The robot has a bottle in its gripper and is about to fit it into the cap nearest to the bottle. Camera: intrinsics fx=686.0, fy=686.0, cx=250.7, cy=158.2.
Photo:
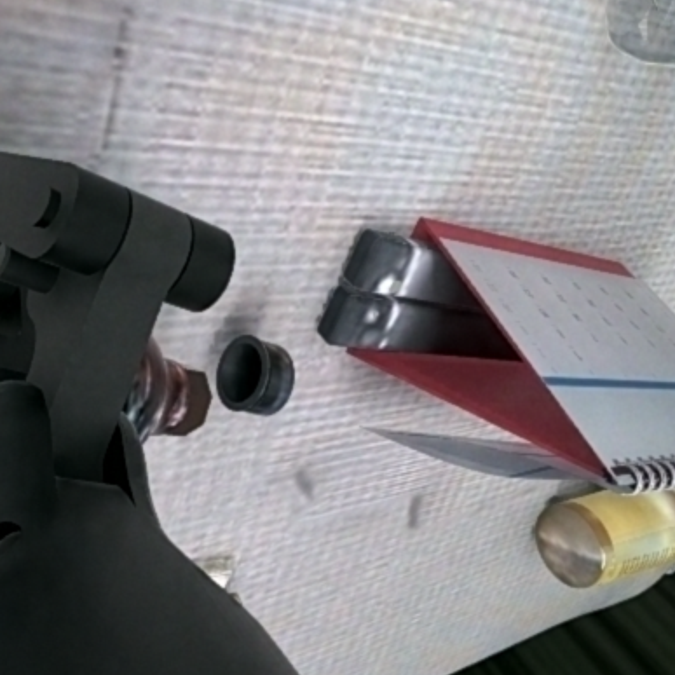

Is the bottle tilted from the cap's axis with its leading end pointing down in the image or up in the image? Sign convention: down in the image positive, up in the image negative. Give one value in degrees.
-3

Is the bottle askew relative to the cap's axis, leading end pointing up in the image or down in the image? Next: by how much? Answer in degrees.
3° up

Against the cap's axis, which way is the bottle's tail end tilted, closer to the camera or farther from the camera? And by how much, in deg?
9° closer

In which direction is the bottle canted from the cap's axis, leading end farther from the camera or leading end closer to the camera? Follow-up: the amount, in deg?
9° farther

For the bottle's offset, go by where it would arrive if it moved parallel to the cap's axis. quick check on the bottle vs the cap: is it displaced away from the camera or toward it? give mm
toward the camera, 9.6 mm
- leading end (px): (186, 399)
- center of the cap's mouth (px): (240, 372)
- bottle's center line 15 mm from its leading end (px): (157, 395)
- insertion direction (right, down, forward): [0.71, 0.38, 0.59]
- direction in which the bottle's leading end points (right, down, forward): [0.60, 0.35, 0.72]
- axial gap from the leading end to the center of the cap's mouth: 32.2 mm
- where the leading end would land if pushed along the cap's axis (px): (248, 413)
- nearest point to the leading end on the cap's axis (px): (181, 356)
